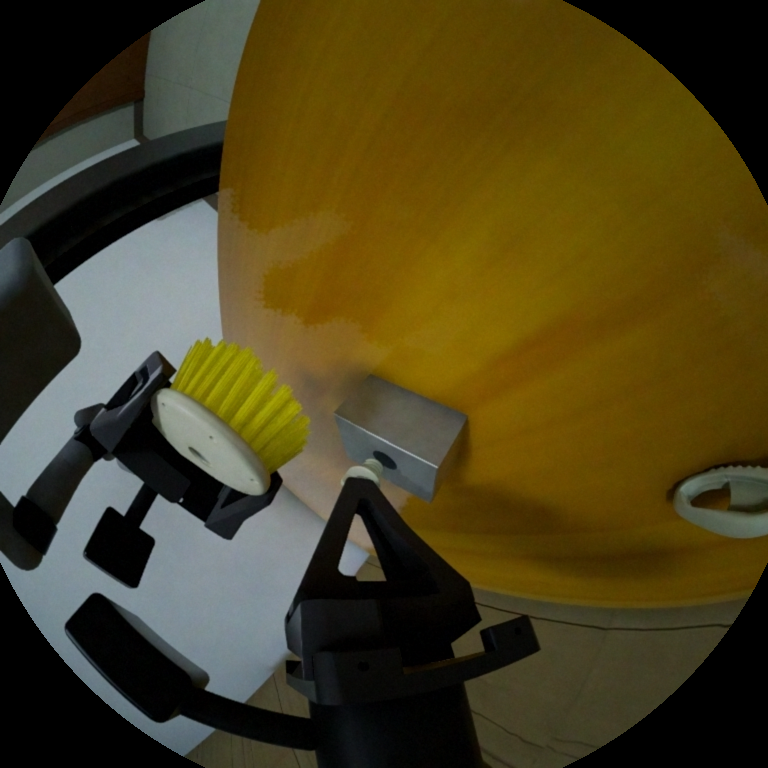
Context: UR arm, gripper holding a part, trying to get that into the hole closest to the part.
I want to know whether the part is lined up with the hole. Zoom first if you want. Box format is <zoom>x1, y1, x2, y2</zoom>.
<zoom>350, 410, 450, 510</zoom>
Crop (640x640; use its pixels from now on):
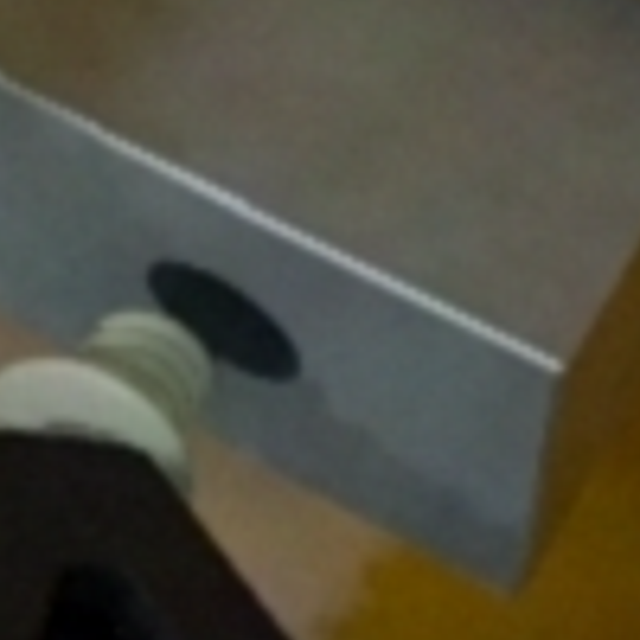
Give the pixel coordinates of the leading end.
(156, 354)
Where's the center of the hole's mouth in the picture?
(222, 322)
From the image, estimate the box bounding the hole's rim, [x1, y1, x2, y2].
[146, 259, 301, 382]
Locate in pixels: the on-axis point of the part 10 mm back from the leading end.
(110, 420)
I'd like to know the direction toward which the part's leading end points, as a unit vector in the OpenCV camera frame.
[0.38, -0.35, 0.86]
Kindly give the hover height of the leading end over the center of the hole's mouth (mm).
6.5 mm
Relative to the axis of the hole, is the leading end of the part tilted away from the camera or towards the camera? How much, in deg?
away, 26 deg
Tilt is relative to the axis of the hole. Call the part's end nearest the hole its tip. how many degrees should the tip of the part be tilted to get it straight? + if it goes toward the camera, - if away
+26°
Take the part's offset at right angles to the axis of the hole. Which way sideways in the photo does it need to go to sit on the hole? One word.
right
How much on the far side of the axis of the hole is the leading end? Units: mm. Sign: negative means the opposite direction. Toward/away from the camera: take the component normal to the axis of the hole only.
-0.1
